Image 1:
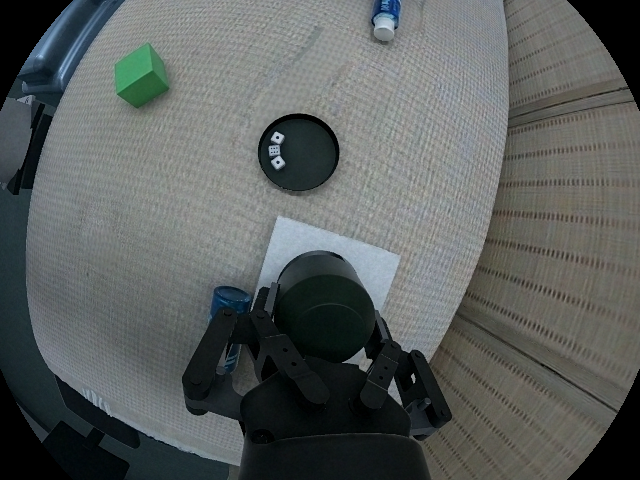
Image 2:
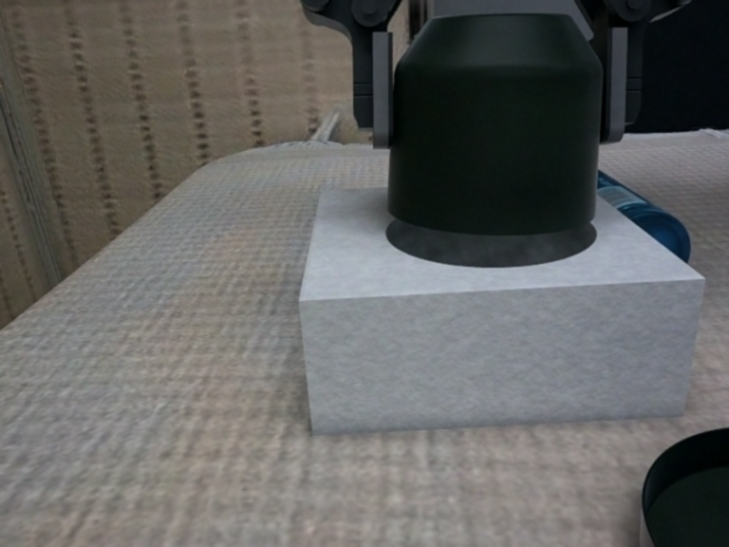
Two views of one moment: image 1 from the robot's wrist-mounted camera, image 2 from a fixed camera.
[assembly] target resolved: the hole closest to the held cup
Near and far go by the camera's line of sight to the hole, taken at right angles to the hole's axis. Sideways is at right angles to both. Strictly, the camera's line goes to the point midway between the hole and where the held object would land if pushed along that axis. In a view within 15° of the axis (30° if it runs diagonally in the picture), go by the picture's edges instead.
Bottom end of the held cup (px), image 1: (319, 296)
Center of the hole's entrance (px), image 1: (318, 292)
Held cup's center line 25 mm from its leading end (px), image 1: (322, 309)
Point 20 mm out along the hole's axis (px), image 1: (322, 300)
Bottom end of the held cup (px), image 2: (488, 207)
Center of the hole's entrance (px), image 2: (488, 229)
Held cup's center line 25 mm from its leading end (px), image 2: (491, 139)
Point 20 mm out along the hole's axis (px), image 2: (489, 177)
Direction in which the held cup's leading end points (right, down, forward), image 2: [0.01, 0.94, 0.34]
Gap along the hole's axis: 8.1 mm
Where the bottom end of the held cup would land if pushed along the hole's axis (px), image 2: (487, 227)
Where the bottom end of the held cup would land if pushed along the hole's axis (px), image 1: (318, 293)

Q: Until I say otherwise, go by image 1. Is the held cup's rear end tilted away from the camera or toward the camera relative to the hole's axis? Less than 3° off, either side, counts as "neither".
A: neither

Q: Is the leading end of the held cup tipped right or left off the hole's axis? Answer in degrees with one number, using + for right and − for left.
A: 3.6

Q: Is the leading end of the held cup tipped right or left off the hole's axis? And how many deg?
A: 3.6° right

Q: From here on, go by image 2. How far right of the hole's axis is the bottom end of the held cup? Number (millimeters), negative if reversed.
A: -0.1

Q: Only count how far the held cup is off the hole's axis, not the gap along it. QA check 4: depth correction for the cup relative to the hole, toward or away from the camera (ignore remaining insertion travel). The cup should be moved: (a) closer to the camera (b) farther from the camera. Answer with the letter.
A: a

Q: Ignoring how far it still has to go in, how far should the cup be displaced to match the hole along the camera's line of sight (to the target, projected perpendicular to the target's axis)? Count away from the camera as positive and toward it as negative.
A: -1.5 mm
